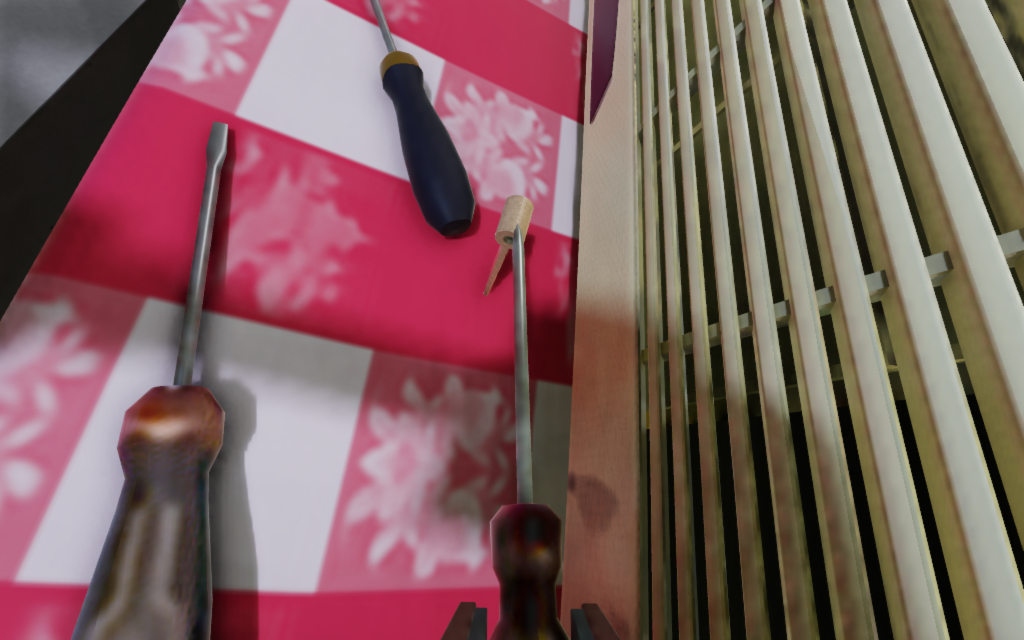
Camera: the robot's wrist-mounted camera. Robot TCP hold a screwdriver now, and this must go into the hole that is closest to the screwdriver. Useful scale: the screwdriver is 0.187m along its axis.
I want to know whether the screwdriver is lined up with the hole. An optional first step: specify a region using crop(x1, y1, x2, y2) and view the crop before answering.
crop(450, 170, 570, 290)
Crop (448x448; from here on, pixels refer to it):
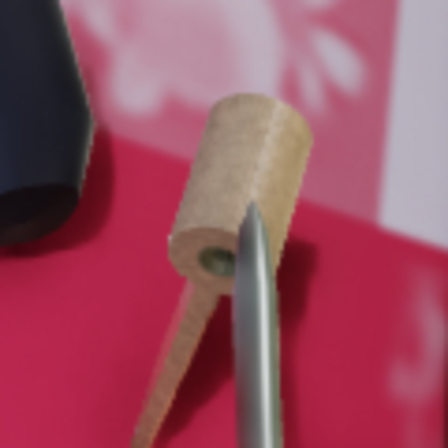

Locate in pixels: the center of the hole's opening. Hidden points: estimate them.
(220, 262)

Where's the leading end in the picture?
(252, 202)

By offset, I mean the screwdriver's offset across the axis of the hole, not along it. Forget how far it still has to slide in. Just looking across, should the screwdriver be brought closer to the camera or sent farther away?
farther away

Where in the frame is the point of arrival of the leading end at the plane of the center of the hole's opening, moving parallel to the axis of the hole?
(252, 200)

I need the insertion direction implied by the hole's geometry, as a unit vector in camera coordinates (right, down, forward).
[0.24, -0.88, 0.42]

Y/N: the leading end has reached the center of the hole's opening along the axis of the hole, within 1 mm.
Yes

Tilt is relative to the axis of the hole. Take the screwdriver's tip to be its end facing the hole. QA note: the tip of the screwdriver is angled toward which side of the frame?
Left

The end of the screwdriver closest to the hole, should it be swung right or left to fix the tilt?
It should be swung right.

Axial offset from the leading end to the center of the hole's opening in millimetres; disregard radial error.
0.2 mm

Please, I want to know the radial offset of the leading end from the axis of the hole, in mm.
12.8 mm
